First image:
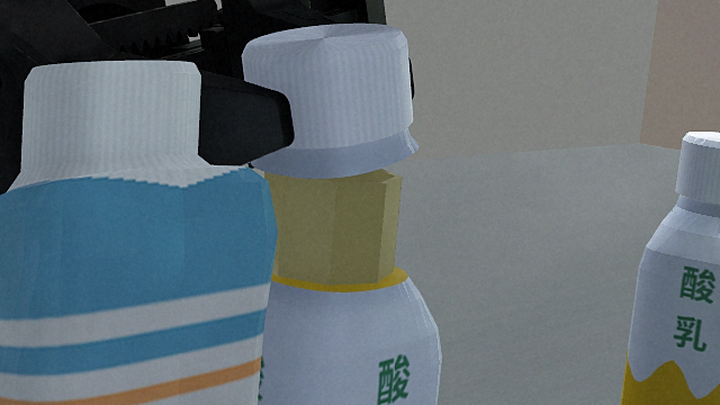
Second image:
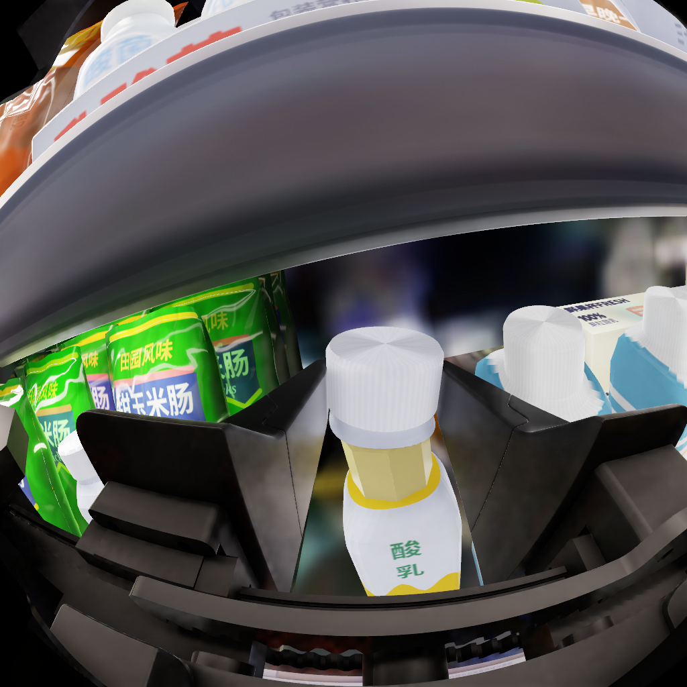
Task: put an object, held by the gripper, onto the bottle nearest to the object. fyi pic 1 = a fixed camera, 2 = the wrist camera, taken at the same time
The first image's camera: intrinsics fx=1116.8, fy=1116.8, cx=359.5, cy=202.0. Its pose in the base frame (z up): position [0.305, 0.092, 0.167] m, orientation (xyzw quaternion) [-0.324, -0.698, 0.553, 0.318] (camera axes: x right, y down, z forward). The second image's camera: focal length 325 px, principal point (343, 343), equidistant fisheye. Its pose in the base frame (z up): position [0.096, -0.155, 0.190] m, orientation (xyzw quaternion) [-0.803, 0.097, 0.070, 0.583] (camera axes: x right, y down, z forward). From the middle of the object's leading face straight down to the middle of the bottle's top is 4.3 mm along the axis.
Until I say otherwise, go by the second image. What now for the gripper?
Tilt the object's top 12° left and 2° away from the camera, pivoting on its leading end. Then guide it straight on.
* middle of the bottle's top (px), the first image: (333, 171)
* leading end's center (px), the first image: (334, 152)
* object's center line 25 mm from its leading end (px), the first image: (324, 44)
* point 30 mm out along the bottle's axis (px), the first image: (344, 39)
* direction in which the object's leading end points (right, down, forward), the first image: [0.09, 0.94, 0.32]
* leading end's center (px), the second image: (381, 415)
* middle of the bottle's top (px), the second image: (383, 426)
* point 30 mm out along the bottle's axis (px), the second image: (366, 346)
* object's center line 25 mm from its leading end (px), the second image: (385, 347)
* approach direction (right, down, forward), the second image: [0.23, 0.92, 0.31]
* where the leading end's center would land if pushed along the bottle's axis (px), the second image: (383, 425)
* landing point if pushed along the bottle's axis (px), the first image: (333, 171)
